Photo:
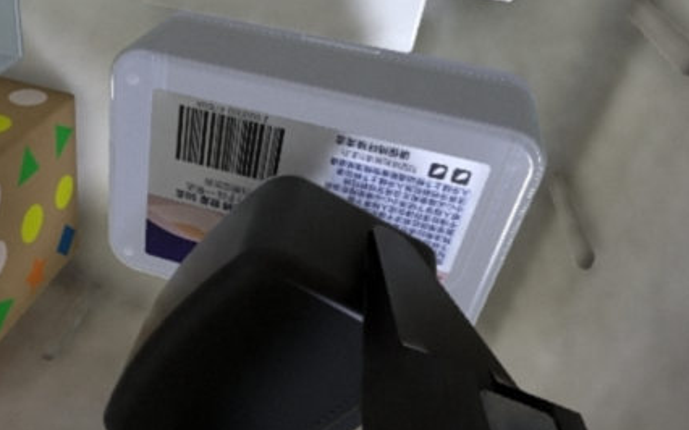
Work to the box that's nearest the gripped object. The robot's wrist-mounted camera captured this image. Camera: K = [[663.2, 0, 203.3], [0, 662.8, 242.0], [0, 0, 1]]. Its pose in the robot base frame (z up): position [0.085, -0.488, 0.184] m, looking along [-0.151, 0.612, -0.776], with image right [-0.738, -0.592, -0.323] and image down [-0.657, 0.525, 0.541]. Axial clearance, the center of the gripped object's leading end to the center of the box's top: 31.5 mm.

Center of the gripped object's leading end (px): (257, 300)
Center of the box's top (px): (291, 214)
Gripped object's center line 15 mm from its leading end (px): (241, 360)
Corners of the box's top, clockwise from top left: (106, 42), (560, 141), (456, 367), (106, 264)
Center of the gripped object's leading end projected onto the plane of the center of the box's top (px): (294, 214)
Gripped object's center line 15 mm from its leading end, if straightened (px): (234, 355)

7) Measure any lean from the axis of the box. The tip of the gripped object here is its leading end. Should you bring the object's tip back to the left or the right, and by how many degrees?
The right, 5.3°

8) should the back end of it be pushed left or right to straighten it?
left

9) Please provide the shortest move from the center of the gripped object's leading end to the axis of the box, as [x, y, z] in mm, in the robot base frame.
[0.4, 0.5, 0.0]

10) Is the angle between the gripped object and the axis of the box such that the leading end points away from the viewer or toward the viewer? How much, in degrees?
1.9 degrees toward

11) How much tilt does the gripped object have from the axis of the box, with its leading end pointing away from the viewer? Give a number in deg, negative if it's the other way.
-1.9

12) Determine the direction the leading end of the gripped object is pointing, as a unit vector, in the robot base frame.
[0.10, 0.01, -1.00]

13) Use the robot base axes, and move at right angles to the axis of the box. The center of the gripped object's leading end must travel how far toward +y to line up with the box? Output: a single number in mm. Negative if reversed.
1

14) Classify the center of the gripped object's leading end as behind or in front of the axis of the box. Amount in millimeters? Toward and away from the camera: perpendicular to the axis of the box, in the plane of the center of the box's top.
0 mm
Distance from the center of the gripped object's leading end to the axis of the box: 1 mm
